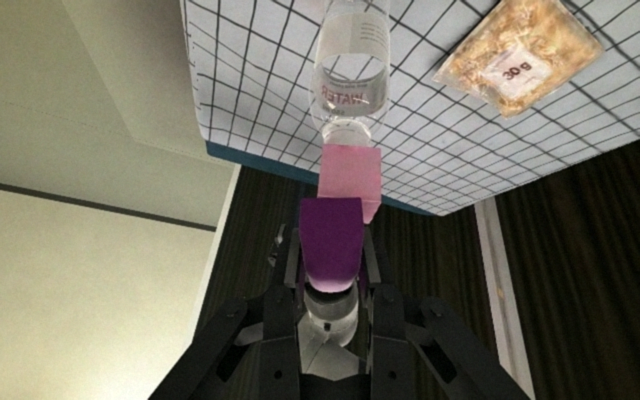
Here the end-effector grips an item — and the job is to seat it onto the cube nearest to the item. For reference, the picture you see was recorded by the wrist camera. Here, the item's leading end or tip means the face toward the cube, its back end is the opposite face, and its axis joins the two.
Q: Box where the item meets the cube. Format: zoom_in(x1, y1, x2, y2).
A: zoom_in(260, 190, 400, 330)
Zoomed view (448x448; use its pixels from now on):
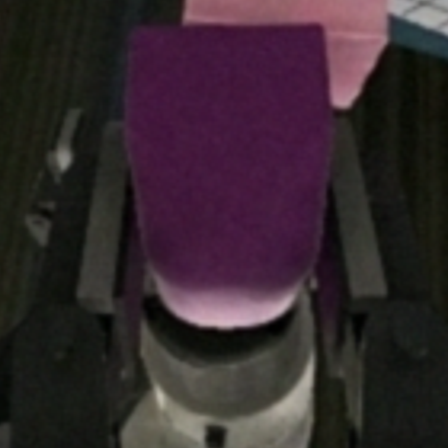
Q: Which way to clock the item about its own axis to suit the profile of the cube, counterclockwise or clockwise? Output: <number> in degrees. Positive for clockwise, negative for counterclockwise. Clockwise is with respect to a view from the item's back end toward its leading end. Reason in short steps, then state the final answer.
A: Across its leading end, its midline runs from (145, 103) to (309, 101)
Matched to the cube, that would run from (145, 103) to (309, 102)
So it's rolled about 1° counterclockwise
So: +1
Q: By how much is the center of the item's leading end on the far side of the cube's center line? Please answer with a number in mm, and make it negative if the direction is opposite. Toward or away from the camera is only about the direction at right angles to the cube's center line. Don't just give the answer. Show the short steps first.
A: Leading end at (227, 102), cube at (275, 70)
Gap along the axis ≈ 4.2 mm
Pushed straight on, it lands at (229, 82)
Its miss has a component of 15.5 px away from the camera
Scale that way ≈ 1.92 px/mm
Offset = 15.5 / 1.92 = 8.1 mm
So: +8.1
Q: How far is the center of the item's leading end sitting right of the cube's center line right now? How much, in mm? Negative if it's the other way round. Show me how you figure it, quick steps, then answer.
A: Leading end at (227, 102), cube at (275, 70)
Gap along the axis ≈ 4.2 mm
Pushed straight on, it lands at (229, 82)
Its miss has a component of 44.7 px left
Scale that way ≈ 5.37 px/mm
Offset = 44.7 / 5.37 = 8.3 mm
So: -8.3
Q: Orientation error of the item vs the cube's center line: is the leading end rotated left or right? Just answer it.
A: Left
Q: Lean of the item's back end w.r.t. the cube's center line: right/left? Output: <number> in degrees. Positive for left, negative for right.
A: -7
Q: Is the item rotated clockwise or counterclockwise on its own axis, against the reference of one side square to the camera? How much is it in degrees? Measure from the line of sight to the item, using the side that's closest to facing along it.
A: 1° clockwise
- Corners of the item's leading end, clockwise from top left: (128, 24), (328, 21), (296, 156), (157, 158)
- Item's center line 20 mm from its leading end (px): (229, 206)
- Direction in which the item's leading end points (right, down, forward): [0.00, -0.88, 0.48]
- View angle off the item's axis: 67°
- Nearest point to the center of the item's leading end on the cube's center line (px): (273, 92)
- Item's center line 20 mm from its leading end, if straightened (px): (216, 207)
